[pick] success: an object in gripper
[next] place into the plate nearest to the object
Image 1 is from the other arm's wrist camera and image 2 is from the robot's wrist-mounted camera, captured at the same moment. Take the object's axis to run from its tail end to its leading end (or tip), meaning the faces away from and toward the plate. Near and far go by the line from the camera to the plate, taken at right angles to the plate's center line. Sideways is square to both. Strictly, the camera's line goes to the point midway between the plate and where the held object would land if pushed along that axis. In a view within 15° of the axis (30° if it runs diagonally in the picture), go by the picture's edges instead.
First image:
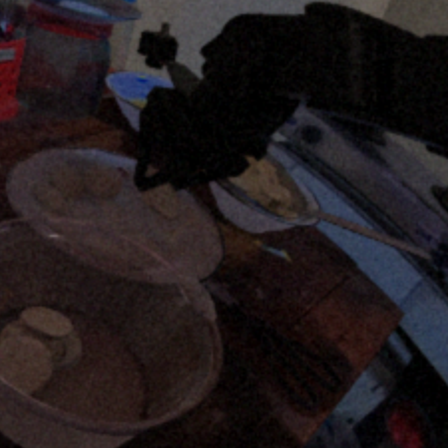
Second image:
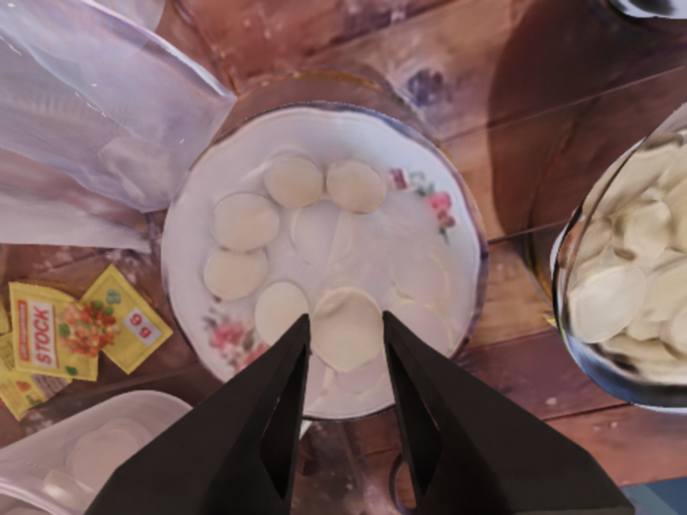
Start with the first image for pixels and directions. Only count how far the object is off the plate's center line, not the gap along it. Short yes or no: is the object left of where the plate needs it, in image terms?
No
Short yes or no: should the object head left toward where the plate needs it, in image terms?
Yes
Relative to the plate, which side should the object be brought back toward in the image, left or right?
Left
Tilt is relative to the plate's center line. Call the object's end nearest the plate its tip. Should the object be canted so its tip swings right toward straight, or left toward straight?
Right
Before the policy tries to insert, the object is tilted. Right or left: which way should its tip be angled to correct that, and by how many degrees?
Right, 13 degrees
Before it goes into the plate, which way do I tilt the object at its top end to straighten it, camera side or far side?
Far side
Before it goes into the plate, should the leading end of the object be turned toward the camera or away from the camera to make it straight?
toward
